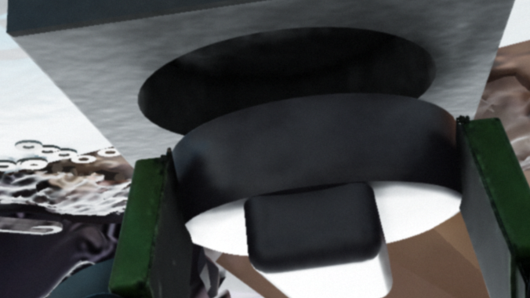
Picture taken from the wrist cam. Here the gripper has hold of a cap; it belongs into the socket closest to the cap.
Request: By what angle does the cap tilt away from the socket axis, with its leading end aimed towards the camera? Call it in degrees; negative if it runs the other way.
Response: 0

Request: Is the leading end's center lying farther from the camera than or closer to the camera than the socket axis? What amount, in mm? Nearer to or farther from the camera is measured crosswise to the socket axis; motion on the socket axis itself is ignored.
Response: farther, 10.5 mm

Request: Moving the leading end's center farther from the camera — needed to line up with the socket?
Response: no

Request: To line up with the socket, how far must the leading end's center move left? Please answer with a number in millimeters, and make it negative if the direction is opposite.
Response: 4.1

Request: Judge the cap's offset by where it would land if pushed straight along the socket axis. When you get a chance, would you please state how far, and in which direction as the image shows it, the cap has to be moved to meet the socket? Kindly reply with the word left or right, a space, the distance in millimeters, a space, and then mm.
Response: left 4.1 mm

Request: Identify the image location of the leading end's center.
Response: (312, 146)

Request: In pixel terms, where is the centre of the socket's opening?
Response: (286, 93)

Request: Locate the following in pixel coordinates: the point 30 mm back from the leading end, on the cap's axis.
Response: (331, 288)

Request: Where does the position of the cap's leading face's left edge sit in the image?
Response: (173, 162)

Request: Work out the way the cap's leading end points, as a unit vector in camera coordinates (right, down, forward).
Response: [-0.08, -0.89, 0.45]

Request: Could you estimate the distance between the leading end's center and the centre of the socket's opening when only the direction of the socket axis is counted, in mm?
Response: 8.7 mm

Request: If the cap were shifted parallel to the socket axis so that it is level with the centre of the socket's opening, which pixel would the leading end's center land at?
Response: (307, 108)

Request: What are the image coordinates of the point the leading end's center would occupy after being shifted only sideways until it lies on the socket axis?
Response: (291, 133)
